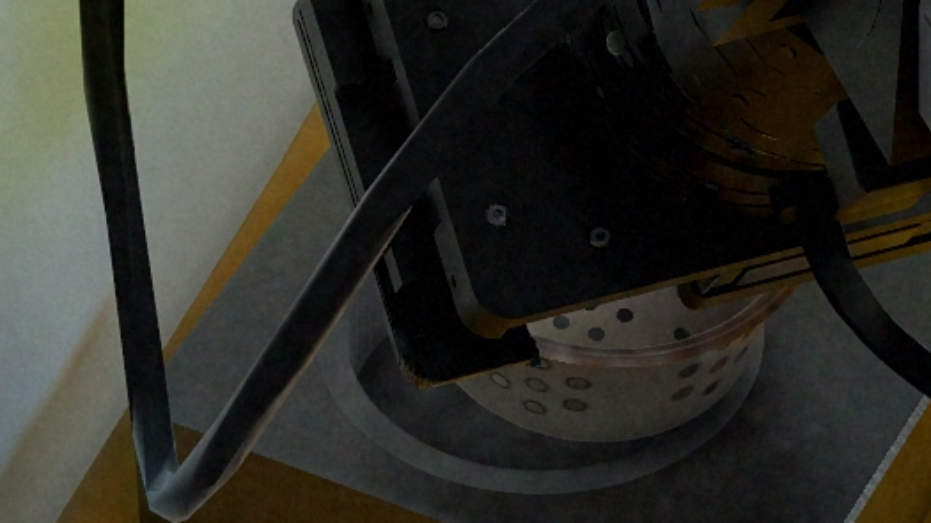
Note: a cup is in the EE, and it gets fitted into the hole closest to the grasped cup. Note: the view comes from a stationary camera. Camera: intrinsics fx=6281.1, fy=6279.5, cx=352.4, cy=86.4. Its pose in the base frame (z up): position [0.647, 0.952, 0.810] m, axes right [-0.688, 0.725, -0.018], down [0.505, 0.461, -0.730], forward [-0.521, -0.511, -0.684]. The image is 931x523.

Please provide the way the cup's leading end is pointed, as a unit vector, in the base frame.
[-0.07, -0.16, -0.98]

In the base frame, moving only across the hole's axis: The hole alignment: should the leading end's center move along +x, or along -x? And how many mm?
+x, 6.5 mm

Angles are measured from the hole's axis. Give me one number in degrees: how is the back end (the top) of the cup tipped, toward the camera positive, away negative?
+9°

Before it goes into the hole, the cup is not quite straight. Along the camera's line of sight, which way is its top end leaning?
Toward the camera

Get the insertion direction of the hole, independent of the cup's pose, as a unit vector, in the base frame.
[0.00, 0.00, -1.00]

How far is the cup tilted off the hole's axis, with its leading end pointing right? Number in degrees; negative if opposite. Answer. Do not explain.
-4

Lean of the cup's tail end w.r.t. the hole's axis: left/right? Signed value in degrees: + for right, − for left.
+4

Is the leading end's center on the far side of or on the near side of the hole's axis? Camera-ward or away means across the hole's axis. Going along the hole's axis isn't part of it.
far side

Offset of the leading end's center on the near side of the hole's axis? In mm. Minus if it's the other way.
-0.9

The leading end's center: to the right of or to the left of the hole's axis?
right

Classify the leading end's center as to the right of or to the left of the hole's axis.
right
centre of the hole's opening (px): (539, 329)
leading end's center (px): (589, 305)
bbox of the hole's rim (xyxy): [345, 195, 732, 470]
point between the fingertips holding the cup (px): (597, 220)
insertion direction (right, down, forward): [0.02, 0.73, 0.68]
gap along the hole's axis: 5.2 mm
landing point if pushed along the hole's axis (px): (588, 326)
